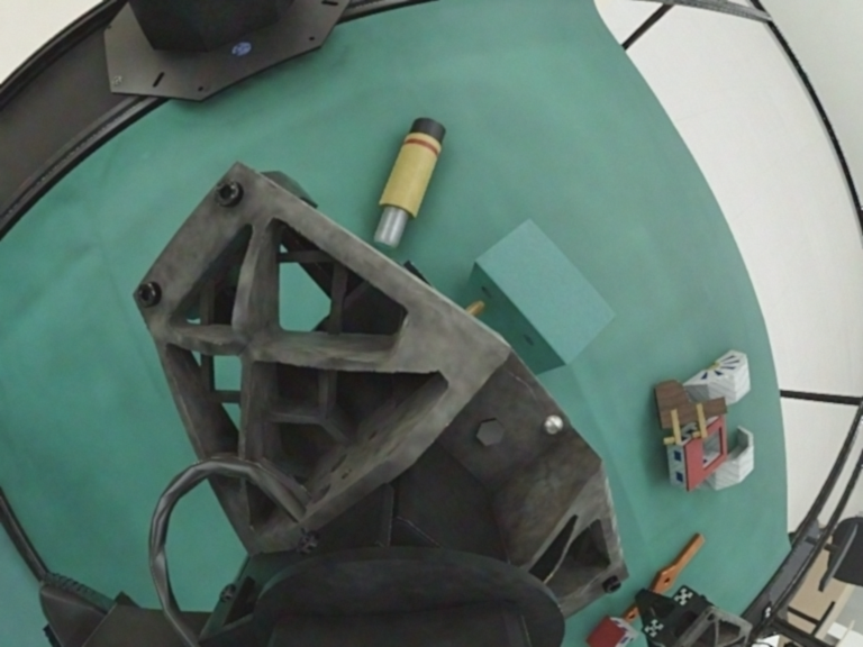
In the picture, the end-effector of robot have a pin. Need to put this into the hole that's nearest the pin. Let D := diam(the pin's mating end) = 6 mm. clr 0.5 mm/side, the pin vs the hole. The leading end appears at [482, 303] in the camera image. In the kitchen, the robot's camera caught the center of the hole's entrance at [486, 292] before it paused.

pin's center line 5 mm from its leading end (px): [474, 310]
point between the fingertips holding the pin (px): [417, 357]
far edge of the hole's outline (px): [484, 293]
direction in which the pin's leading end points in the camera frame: [0.76, -0.65, -0.07]
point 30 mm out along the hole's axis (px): [438, 331]
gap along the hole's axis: 4.9 mm
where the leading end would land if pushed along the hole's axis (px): [490, 297]
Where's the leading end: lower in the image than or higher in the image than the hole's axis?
lower
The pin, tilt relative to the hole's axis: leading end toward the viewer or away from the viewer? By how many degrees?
14° toward
